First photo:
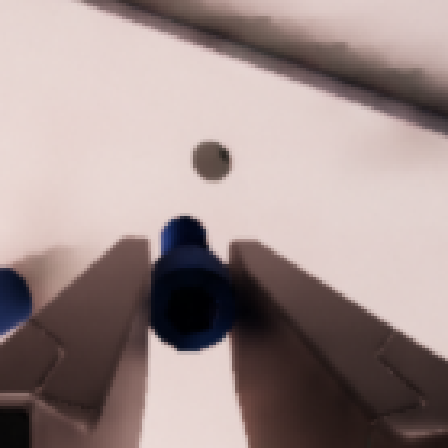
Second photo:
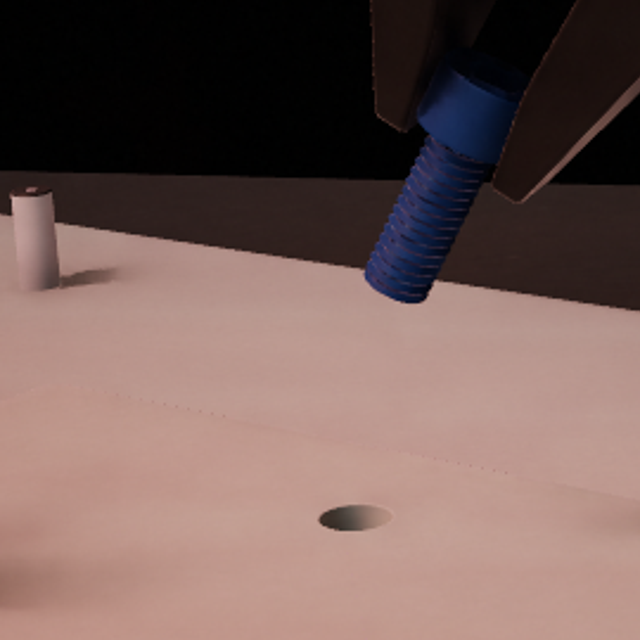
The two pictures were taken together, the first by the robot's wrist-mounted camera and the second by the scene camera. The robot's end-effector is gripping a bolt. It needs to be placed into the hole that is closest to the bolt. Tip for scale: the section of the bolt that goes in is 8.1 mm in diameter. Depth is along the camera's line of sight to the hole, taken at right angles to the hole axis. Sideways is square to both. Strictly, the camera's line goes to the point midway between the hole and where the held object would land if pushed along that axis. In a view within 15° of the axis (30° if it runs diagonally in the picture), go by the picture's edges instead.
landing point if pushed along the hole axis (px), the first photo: (249, 190)
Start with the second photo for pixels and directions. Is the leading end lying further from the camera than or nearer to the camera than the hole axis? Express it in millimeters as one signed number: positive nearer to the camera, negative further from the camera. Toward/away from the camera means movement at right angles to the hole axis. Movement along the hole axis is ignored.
8.3
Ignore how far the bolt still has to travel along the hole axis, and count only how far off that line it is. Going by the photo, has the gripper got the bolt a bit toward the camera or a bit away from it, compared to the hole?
A bit toward the camera, 8.3 mm.
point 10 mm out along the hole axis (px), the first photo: (191, 171)
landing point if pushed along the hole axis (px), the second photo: (407, 538)
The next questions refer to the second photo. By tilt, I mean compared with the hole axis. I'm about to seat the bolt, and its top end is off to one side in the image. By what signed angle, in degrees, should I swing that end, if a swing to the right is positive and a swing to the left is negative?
-26°
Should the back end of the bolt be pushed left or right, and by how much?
Left, 26°
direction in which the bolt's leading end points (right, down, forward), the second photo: [-0.42, 0.80, 0.43]
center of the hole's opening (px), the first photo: (211, 161)
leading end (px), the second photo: (394, 285)
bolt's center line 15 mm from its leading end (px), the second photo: (447, 176)
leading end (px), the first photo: (183, 236)
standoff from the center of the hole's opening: 31.7 mm
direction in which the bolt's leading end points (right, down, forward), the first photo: [0.02, -0.18, 0.98]
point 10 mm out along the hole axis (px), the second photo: (351, 440)
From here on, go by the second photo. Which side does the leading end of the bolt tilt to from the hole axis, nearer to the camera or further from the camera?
further
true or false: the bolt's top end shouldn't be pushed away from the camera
false
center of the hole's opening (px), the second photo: (355, 516)
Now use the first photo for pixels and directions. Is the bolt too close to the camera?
Yes.
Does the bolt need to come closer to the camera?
No.
